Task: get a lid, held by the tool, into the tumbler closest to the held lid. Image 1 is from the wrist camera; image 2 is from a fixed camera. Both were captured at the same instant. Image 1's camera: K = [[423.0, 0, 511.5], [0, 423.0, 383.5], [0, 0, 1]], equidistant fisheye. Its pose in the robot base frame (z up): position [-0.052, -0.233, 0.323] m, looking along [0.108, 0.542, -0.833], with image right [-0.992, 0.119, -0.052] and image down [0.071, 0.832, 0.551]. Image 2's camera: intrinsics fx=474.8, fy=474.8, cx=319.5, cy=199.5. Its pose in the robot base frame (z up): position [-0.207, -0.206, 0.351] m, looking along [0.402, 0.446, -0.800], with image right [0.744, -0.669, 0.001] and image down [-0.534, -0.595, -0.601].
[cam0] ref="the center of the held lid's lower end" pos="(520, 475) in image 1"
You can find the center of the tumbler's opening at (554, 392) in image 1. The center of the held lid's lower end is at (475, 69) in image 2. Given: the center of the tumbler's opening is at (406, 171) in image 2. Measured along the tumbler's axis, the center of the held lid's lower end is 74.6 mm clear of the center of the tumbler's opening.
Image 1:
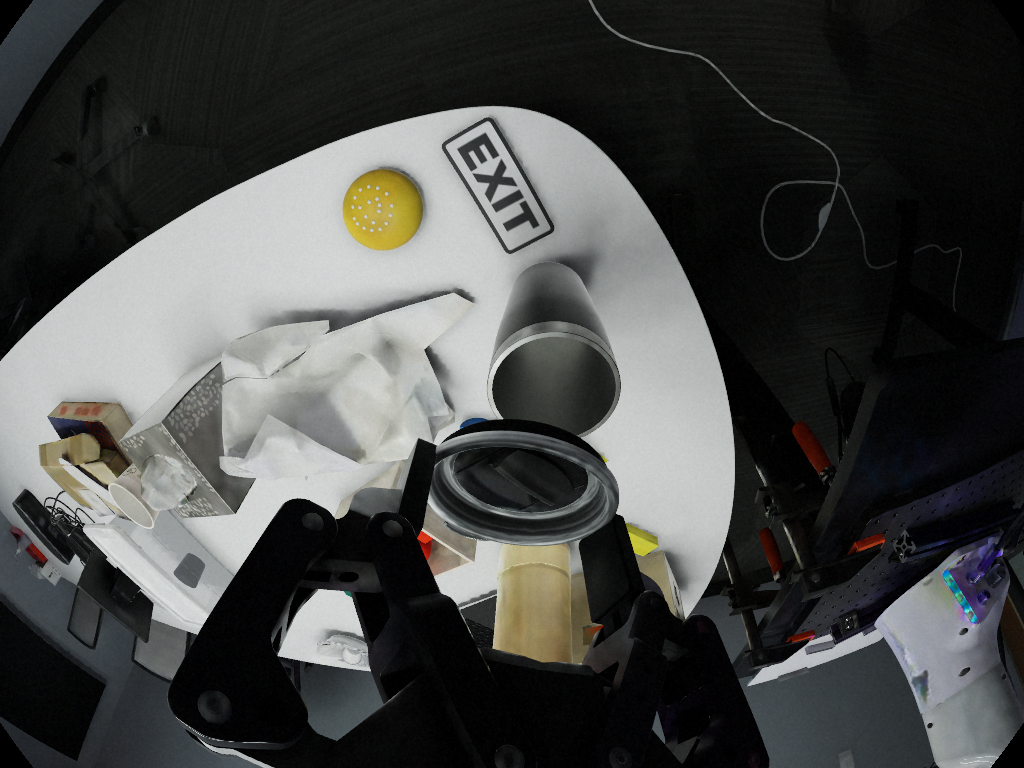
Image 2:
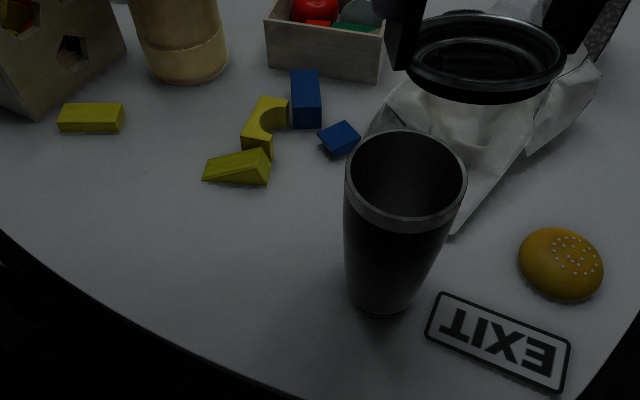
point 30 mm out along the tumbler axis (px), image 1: (556, 428)
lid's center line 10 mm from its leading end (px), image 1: (517, 499)
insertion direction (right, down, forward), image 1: [0.05, -0.55, 0.83]
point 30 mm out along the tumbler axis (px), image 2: (414, 134)
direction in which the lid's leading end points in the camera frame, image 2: [0.04, 0.74, 0.67]
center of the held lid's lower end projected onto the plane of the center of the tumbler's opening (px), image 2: (441, 174)
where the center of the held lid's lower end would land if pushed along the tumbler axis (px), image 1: (525, 369)
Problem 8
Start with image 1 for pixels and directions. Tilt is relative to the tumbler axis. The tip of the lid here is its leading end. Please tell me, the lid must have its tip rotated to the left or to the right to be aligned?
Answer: To the left.
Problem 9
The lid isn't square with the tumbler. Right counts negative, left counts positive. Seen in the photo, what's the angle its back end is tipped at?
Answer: 5°
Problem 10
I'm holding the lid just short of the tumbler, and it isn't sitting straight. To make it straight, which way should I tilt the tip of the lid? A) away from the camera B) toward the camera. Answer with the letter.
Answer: A
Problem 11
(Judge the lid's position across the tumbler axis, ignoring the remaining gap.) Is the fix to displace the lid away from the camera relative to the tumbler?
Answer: Yes
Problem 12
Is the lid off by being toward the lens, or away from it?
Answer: Toward the lens, 14 mm.
